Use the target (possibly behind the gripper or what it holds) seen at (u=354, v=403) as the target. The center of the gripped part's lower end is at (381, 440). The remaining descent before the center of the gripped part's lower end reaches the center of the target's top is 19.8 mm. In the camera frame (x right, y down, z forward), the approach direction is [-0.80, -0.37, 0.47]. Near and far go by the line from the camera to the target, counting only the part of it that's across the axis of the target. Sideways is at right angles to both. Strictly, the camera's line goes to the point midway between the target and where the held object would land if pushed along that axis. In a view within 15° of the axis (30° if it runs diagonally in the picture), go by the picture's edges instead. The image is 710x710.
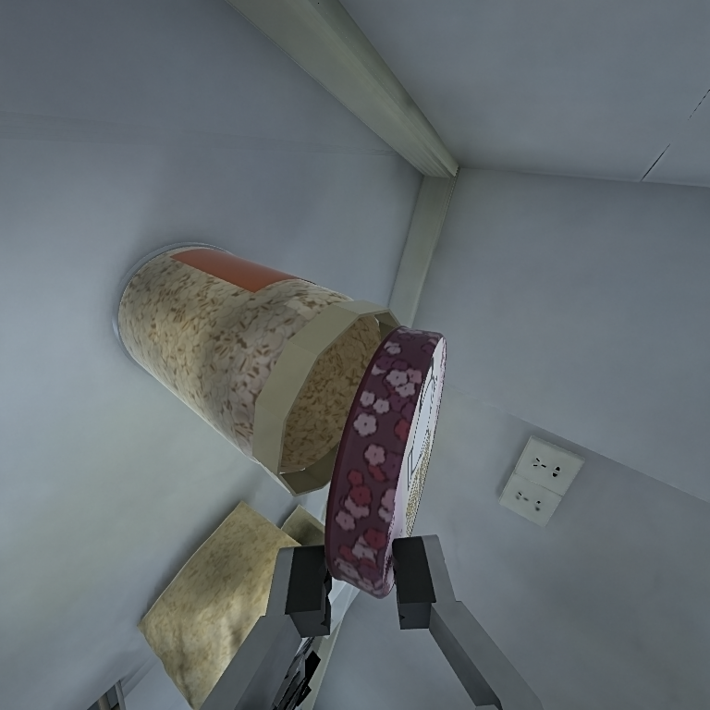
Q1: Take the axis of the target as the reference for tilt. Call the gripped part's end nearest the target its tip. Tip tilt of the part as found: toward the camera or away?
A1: As found, the tip is tilted 2° toward the camera.
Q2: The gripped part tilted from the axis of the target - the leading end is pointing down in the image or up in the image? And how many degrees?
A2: down, 14°
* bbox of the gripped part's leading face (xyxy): [321, 325, 411, 577]
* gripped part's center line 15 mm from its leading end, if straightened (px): (411, 459)
